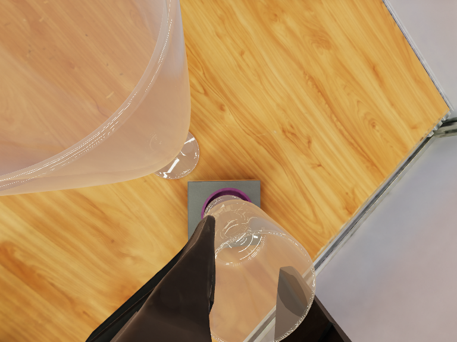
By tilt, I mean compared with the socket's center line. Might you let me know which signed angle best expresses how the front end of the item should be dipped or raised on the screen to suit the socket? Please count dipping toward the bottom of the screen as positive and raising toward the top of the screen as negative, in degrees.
+4°
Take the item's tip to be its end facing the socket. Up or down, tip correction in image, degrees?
Down 4°
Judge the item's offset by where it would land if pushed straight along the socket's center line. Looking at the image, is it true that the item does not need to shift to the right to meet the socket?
No
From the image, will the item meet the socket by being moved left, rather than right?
No
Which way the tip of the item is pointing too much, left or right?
It points too much to the right.
